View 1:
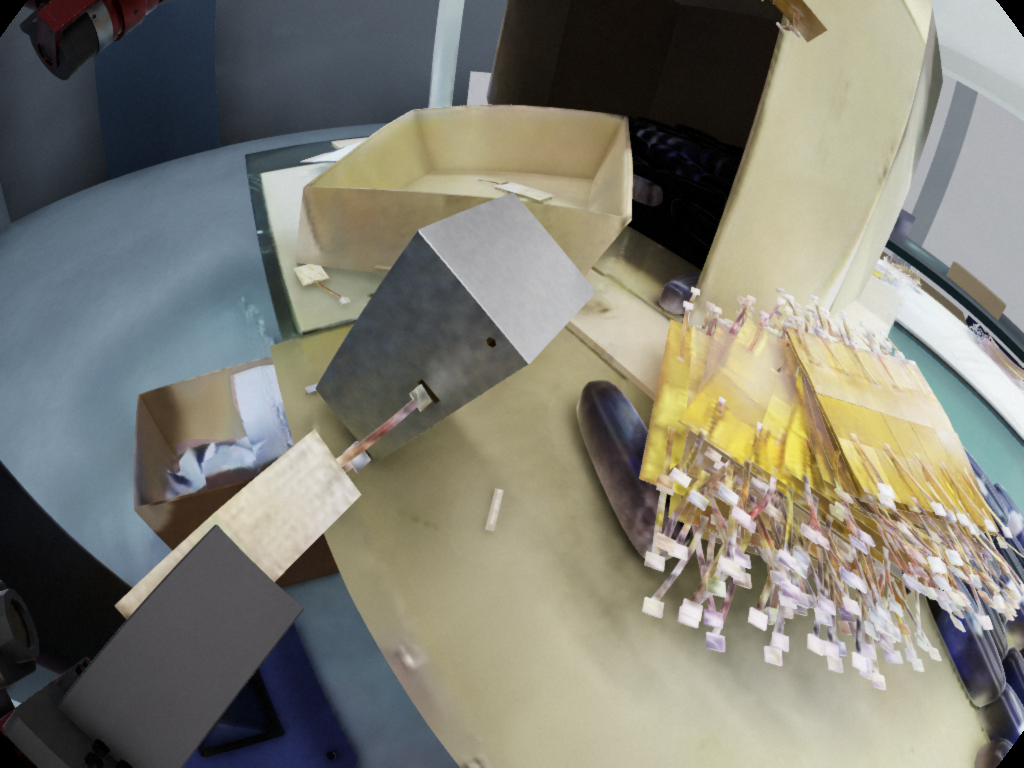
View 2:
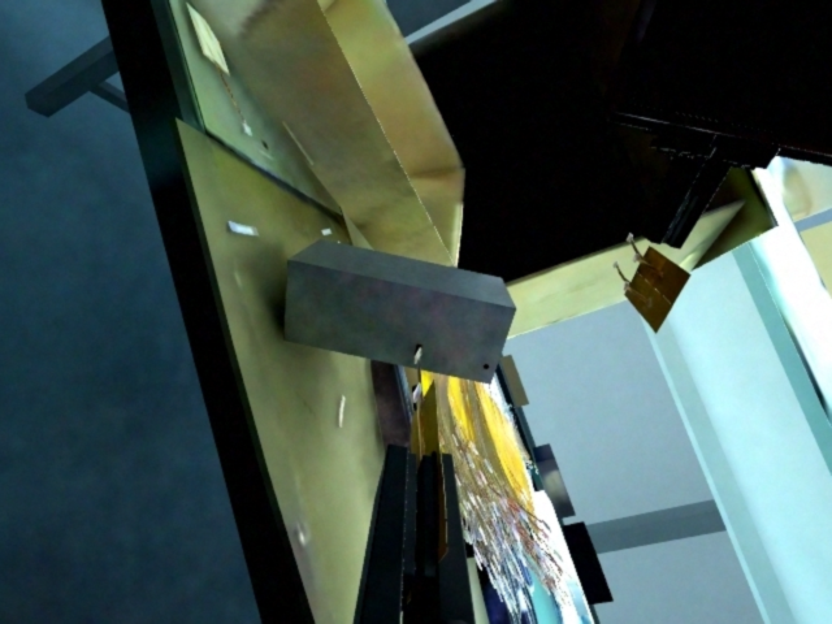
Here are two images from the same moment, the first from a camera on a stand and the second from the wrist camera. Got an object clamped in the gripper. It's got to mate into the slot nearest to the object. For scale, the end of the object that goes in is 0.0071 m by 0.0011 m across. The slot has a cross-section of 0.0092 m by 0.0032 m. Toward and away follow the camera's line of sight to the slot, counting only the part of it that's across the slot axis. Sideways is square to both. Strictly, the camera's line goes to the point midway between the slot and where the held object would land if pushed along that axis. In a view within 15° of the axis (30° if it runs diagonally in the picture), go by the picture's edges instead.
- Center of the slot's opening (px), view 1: (428, 391)
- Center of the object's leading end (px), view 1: (426, 392)
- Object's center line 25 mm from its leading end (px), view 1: (378, 433)
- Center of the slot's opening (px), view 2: (418, 352)
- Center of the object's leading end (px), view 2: (417, 352)
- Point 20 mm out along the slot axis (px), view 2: (415, 372)
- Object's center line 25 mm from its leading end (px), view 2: (418, 378)
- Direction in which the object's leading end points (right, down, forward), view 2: [-0.01, -0.38, 0.92]
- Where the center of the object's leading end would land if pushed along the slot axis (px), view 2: (417, 351)
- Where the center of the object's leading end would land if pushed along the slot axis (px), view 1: (428, 391)
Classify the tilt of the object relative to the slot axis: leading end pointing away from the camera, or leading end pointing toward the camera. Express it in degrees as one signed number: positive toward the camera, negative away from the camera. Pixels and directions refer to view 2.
-1
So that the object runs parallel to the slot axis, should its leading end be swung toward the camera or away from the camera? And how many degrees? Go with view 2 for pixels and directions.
1 deg toward
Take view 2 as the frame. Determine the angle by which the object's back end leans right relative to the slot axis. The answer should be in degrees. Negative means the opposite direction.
5
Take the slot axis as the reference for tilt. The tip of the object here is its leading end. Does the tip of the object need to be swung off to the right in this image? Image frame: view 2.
Yes.
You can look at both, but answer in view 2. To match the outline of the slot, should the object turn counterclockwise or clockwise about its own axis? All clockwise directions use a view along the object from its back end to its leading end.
Counterclockwise
